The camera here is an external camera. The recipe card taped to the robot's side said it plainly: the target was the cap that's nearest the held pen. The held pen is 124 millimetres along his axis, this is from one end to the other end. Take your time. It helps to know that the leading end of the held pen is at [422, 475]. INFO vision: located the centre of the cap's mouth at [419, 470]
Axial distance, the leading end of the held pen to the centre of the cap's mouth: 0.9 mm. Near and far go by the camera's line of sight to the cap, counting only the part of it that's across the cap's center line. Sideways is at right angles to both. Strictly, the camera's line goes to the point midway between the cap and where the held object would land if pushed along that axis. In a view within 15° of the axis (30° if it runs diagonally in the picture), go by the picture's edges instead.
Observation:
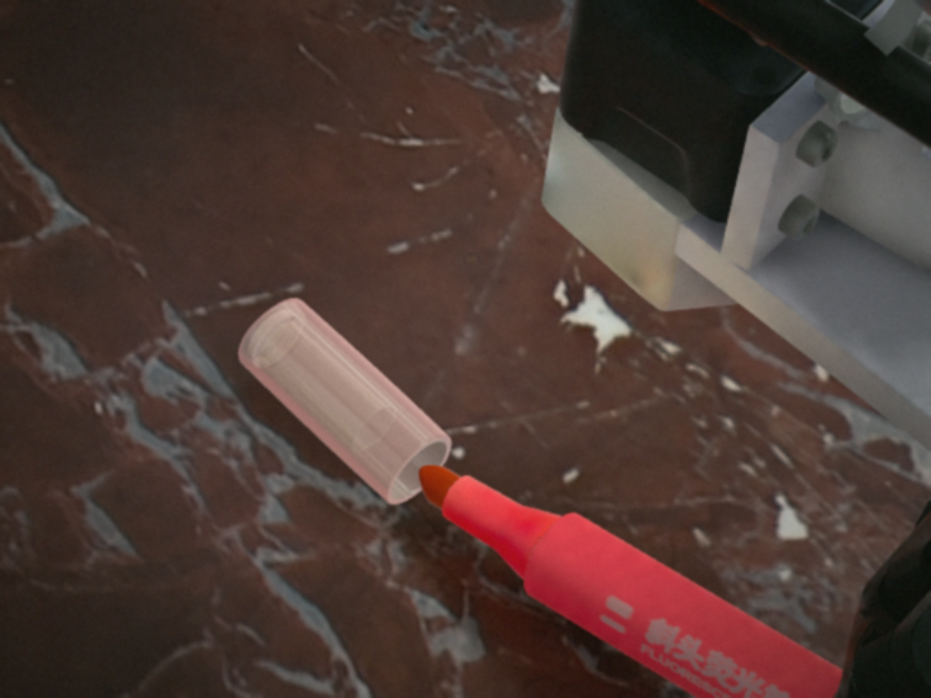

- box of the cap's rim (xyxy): [393, 442, 444, 497]
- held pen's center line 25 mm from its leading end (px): [546, 550]
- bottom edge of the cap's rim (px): [395, 496]
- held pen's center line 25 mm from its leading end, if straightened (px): [531, 576]
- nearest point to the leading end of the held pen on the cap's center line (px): [423, 474]
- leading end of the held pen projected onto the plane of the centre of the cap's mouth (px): [418, 472]
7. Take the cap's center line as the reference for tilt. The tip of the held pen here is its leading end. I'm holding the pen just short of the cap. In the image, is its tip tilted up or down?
Down
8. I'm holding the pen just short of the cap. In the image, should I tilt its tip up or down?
Up
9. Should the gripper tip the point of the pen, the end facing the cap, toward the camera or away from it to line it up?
Toward the camera
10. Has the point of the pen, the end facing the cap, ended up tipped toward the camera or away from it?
Away from it
